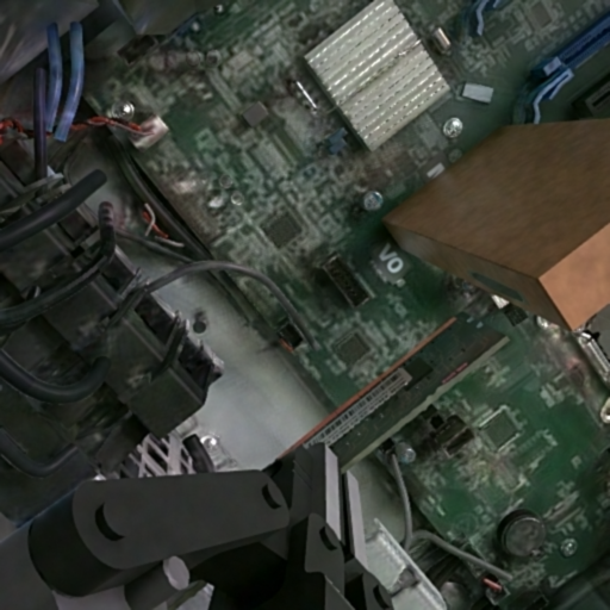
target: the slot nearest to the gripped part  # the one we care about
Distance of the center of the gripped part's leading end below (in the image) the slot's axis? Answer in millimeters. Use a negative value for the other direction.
6.4
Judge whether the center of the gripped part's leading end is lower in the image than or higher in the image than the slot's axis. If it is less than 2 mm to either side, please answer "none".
Lower
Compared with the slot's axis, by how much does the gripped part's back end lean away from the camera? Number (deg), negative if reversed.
0
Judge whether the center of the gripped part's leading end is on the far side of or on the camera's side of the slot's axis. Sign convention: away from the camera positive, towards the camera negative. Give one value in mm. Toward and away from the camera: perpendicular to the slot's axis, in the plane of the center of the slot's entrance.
1.9
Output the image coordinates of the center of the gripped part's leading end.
(483, 324)
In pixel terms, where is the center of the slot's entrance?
(494, 285)
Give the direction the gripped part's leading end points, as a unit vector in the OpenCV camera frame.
[0.78, -0.63, -0.01]
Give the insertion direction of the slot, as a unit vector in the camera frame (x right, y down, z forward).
[0.79, -0.62, -0.02]
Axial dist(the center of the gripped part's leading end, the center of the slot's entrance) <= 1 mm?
No
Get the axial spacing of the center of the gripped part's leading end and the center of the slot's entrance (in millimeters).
8.7 mm
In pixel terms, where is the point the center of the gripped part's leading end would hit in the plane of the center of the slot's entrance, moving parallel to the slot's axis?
(508, 304)
